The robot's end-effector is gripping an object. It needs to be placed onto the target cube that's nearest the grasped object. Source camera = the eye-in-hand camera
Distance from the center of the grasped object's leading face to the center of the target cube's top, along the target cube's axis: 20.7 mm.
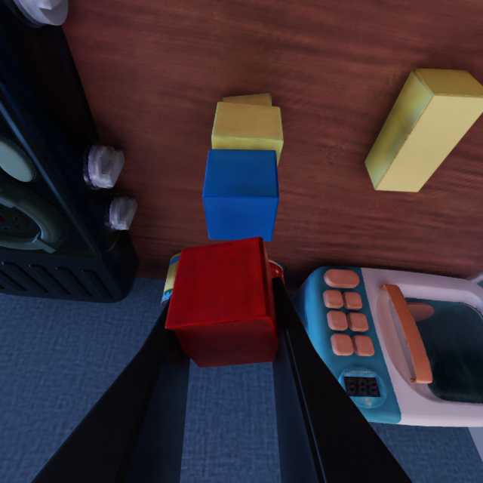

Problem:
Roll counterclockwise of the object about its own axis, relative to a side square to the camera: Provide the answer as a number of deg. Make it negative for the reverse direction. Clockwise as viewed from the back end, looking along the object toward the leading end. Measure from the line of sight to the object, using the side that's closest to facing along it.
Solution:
16
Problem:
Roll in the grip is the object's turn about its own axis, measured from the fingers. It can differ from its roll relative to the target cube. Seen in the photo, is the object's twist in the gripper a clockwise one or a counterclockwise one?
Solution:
It's a counterclockwise twist.
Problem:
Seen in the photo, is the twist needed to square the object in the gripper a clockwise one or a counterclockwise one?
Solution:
It's a clockwise twist.
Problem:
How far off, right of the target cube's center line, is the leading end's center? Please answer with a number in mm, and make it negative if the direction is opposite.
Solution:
-2.7
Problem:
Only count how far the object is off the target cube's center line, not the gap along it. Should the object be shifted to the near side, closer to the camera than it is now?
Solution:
Yes
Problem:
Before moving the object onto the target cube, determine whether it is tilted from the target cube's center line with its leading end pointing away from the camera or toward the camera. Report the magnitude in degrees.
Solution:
Away, 10 degrees
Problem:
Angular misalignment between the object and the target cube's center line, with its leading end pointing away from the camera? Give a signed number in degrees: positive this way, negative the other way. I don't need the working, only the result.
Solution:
10
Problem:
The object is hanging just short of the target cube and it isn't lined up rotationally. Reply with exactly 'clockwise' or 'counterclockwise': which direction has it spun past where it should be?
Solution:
counterclockwise
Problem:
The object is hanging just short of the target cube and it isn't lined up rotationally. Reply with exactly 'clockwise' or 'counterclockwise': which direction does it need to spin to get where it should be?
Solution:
clockwise
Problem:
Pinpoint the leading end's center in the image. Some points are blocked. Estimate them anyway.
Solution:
[230, 269]
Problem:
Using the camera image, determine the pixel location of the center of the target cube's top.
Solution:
[240, 221]
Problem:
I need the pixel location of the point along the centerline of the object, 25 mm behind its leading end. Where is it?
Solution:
[228, 332]
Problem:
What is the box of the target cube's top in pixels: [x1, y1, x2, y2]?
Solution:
[200, 195, 280, 242]
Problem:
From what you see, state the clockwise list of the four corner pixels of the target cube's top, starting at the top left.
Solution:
[200, 195], [280, 197], [272, 242], [208, 240]
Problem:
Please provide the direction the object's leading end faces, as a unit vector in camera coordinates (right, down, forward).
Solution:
[0.00, -0.71, 0.71]
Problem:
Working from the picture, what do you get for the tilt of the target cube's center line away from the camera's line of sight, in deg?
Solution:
51 degrees
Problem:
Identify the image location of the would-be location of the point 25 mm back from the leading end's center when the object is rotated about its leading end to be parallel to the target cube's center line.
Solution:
[226, 337]
